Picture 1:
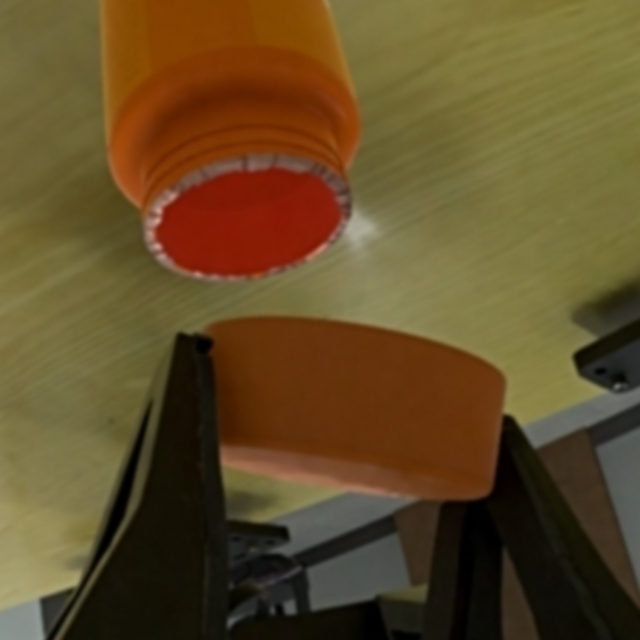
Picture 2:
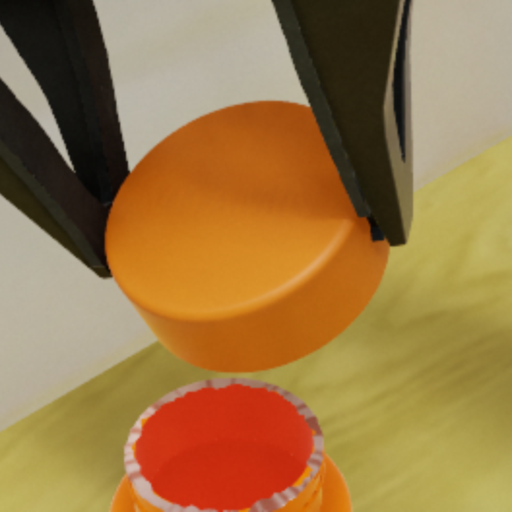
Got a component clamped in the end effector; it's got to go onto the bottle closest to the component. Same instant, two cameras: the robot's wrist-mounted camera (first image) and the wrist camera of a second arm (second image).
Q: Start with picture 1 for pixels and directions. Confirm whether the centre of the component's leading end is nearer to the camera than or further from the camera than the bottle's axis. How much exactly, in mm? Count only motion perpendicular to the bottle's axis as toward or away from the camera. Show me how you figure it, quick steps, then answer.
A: Picture 1: leading end at (352, 363), bottle at (250, 226)
Picture 2: leading end at (263, 258), bottle at (224, 442)
Let g be the gap along the axis, d the offset away from picture 1's camera, and s the offset to the right in picture 1
s ≈ 12.5 mm
In picture 1 it looks 24.7 mm out along the axis: 0.82 g + 0.57 d - 0.03 s = 24.7
In picture 2 it looks 33.6 mm out along the axis: 0.71 g - 0.68 d + 0.15 s = 33.6
Solving: g = 36.5 mm, d = -8.5 mm
Final answer: nearer, 8.5 mm
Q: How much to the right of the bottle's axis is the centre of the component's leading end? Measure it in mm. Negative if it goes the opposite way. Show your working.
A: Leading end at (352, 363), bottle at (250, 226)
Gap along the axis ≈ 36.3 mm
Pushed straight on, it lands at (311, 186)
Its miss has a component of 67.4 px to the right
Scale that way ≈ 5.39 px/mm
Offset = 67.4 / 5.39 = 12.5 mm
Final answer: 12.5
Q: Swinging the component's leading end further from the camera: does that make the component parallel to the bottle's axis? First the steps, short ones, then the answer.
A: If it were straight, the component would be seen about 65° from end-on
It's seen about 77° from end-on
Its back end leans 77 - 65 = 12° further from the camera, so its leading end points nearer to the camera
Final answer: yes
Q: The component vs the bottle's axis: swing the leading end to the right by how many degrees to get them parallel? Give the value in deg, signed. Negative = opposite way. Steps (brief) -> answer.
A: Leading end at (352, 363)
10 mm back along its center line: (343, 423)
If it were straight, that would be at (366, 419)
The difference has a component of 22.9 px to the left
At about 6.31 px/mm, that's 22.9 / 6.31 = 3.6 mm
Its back end leans asin(3.6 / 10) = 21° that way, so its leading end points to the right
Final answer: -21
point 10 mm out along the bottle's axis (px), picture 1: (258, 270)
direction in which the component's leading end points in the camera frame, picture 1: [0.15, -0.96, 0.26]
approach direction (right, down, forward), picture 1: [-0.22, -0.87, 0.44]
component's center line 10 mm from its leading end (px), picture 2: (245, 227)
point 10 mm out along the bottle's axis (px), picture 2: (221, 405)
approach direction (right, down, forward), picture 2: [0.04, 0.84, 0.55]
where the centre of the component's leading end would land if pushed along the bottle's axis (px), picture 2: (270, 400)
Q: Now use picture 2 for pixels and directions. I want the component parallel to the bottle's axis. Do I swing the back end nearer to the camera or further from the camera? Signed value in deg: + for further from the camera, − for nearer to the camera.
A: 17
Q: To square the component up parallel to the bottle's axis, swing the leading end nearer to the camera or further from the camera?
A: nearer
